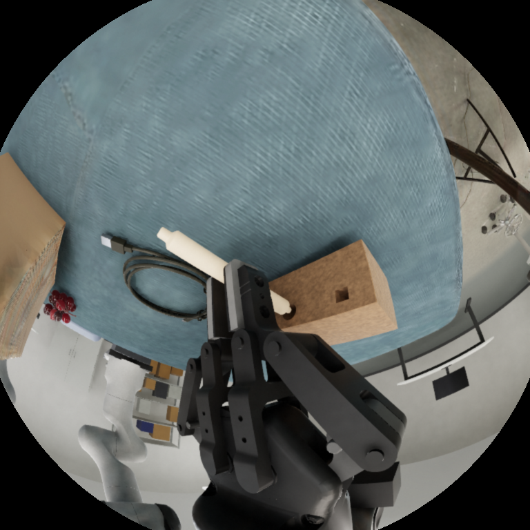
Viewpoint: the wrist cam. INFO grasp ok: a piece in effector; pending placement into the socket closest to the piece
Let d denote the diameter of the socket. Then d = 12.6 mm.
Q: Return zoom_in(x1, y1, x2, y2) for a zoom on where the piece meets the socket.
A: zoom_in(220, 250, 320, 350)
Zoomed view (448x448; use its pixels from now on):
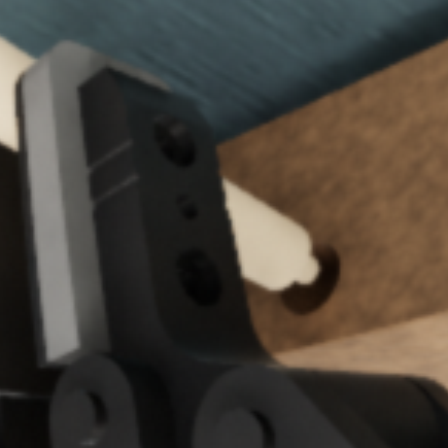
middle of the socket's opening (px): (309, 278)
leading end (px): (310, 272)
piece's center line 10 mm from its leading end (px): (269, 249)
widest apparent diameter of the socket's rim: 78 px
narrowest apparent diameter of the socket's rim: 54 px
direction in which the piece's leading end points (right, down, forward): [0.70, 0.50, 0.51]
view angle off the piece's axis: 46.0°
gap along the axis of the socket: 1.8 mm
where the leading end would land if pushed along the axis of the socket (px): (317, 276)
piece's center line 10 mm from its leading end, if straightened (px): (268, 249)
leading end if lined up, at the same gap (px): (302, 274)
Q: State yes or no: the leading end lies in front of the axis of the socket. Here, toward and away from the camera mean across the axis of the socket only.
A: yes
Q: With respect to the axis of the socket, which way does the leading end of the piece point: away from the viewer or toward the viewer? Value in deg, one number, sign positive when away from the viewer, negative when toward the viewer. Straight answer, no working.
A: 0.3
